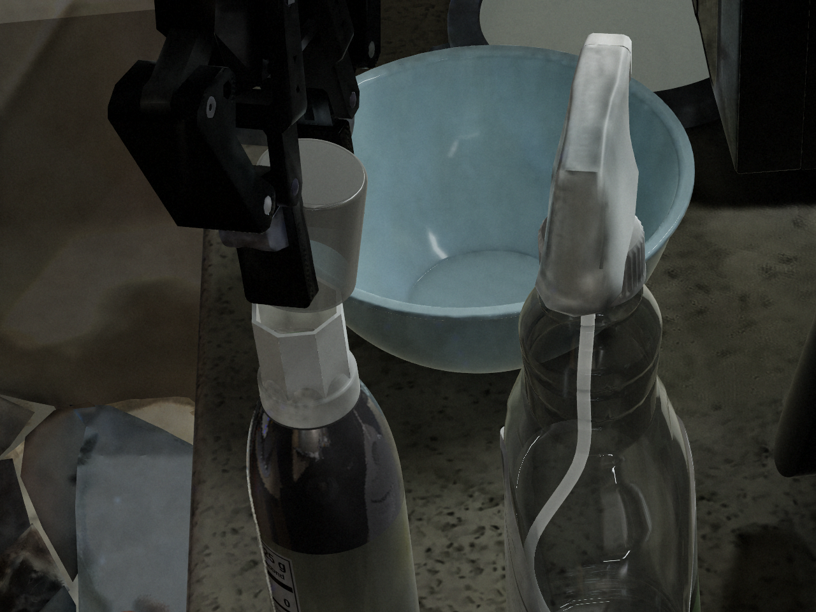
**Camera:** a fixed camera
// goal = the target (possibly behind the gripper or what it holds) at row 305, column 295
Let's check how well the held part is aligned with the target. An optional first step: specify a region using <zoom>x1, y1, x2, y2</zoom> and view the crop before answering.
<zoom>110, 90, 410, 390</zoom>
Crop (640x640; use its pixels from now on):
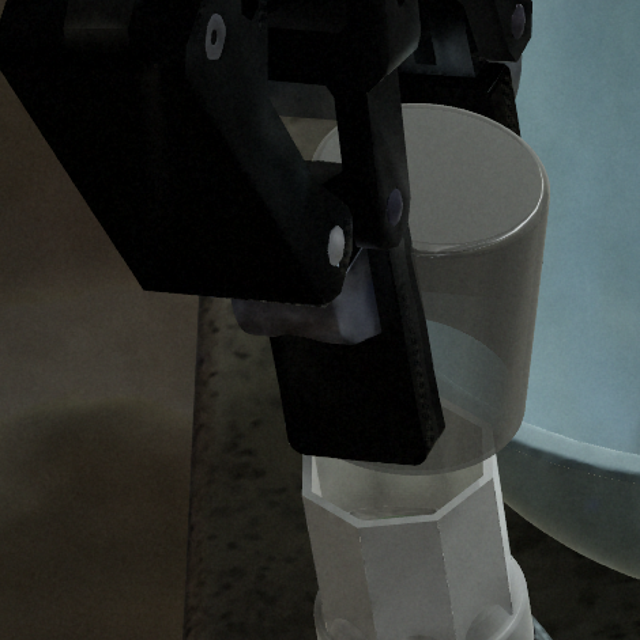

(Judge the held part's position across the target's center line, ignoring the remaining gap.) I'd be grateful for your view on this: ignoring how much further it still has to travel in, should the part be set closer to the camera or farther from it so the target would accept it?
closer

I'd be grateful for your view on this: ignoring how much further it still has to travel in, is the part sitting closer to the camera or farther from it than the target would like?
farther

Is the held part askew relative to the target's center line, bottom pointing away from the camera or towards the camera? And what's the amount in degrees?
Away, 2°

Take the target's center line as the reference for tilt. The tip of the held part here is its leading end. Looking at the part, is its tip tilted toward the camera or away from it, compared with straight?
away

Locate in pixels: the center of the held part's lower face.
(403, 391)

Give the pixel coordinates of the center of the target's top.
(396, 459)

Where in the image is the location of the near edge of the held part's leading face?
(416, 475)

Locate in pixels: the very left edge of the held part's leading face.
(280, 391)

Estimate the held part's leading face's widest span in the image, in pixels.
247 px

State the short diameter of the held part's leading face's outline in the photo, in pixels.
162 px

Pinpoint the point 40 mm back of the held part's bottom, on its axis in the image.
(431, 178)

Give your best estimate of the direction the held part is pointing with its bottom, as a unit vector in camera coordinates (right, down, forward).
[-0.13, 0.74, 0.66]

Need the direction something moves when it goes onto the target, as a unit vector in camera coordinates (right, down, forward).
[0.09, 0.74, 0.67]

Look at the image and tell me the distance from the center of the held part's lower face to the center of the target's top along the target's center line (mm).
11.9 mm

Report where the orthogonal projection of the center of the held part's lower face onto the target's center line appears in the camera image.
(386, 399)

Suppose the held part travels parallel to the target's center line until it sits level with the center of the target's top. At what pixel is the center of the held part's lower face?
(412, 452)

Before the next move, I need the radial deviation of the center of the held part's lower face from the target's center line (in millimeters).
2.7 mm
